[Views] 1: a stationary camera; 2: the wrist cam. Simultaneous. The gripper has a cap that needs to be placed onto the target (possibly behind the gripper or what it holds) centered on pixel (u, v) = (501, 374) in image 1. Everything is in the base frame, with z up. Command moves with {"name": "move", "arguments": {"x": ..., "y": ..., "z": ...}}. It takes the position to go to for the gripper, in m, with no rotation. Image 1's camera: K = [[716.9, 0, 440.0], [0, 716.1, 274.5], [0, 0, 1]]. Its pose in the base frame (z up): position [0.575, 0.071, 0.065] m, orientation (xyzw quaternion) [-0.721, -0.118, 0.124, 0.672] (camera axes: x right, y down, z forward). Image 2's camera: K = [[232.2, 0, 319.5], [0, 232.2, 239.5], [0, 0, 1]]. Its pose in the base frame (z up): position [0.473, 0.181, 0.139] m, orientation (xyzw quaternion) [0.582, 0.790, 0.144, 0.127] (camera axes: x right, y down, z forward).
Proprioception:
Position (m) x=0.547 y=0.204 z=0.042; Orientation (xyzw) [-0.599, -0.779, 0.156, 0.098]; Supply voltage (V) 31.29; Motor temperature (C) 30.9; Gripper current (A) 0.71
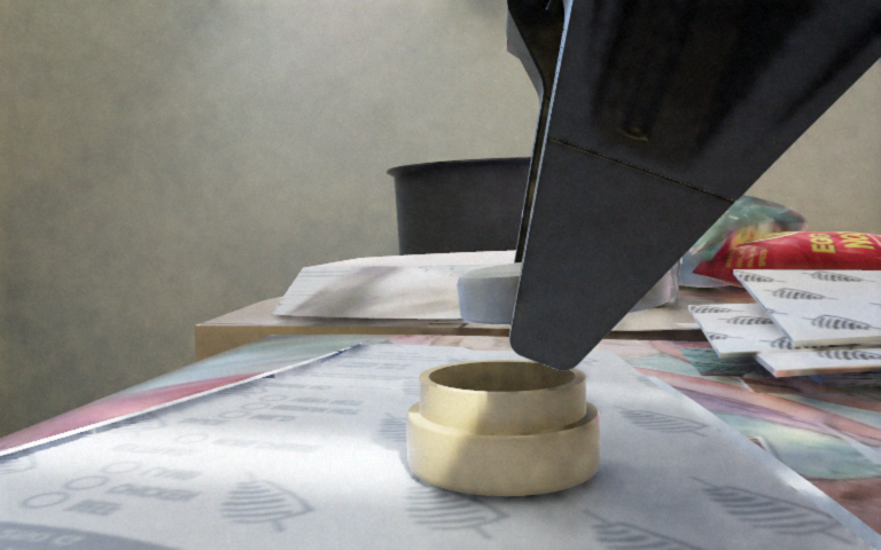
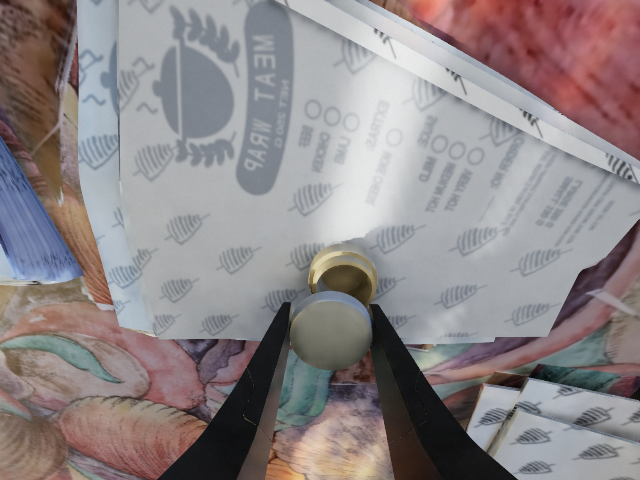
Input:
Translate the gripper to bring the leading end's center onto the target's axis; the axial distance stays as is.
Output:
{"name": "move", "arguments": {"x": 0.534, "y": 0.207, "z": 0.042}}
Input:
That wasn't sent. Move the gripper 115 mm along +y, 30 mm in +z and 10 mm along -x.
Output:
{"name": "move", "arguments": {"x": 0.537, "y": 0.319, "z": 0.072}}
